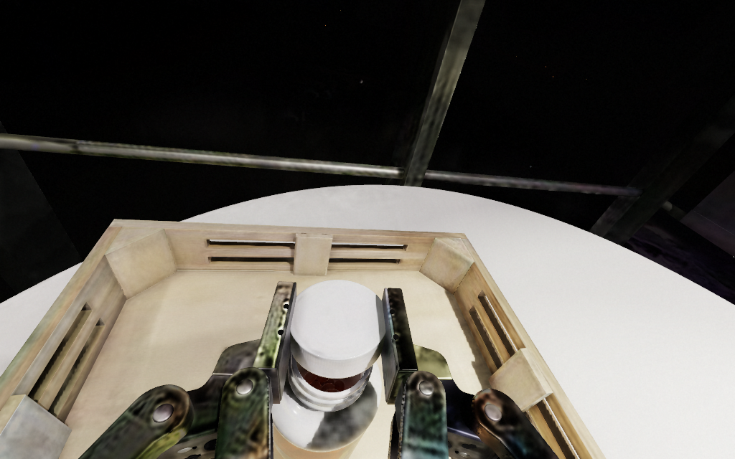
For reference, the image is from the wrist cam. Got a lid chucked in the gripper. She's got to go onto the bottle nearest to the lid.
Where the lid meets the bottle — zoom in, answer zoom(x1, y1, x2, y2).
zoom(260, 240, 470, 450)
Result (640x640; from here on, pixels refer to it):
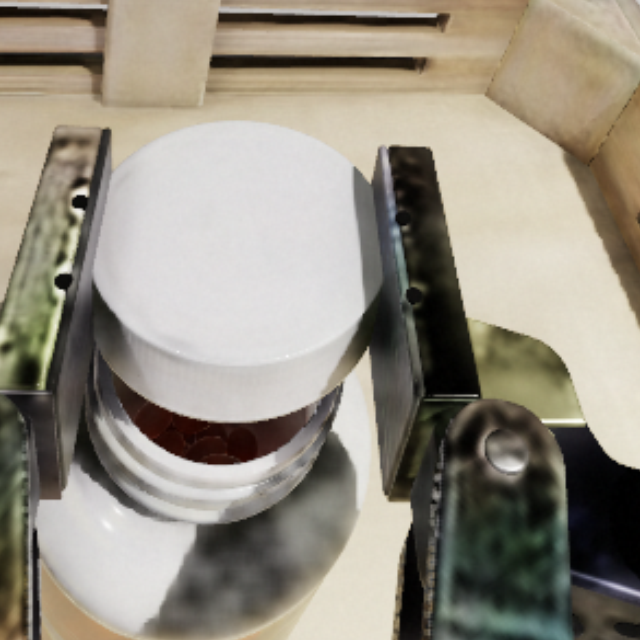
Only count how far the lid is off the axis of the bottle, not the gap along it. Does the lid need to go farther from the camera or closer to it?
Closer to the camera, by 4 mm.
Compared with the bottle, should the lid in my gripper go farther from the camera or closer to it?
It should go closer to the camera.
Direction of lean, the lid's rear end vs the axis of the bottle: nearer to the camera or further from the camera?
Further
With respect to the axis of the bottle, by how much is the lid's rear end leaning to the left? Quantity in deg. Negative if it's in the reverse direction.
6
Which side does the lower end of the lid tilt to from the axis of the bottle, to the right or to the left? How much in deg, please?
6° right
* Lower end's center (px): (236,282)
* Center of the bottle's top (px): (222,344)
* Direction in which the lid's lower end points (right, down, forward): [-0.11, 0.83, 0.54]
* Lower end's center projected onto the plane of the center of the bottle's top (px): (225,321)
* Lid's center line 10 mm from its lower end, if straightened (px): (246,241)
